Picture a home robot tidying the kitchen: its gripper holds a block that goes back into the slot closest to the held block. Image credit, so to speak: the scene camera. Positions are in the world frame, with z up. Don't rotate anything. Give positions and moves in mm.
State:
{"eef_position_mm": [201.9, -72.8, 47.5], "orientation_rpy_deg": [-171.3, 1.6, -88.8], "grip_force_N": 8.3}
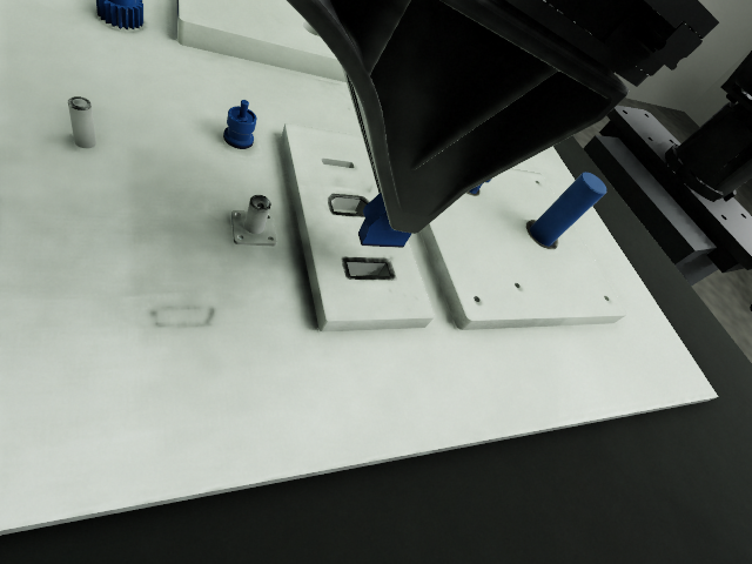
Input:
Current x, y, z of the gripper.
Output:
[201.9, -72.8, 47.5]
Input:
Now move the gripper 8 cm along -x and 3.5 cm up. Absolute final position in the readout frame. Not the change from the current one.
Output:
[121.9, -72.8, 82.5]
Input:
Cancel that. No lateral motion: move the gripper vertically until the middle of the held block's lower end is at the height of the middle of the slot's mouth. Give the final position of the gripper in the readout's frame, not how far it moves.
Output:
[201.9, -72.8, 28.5]
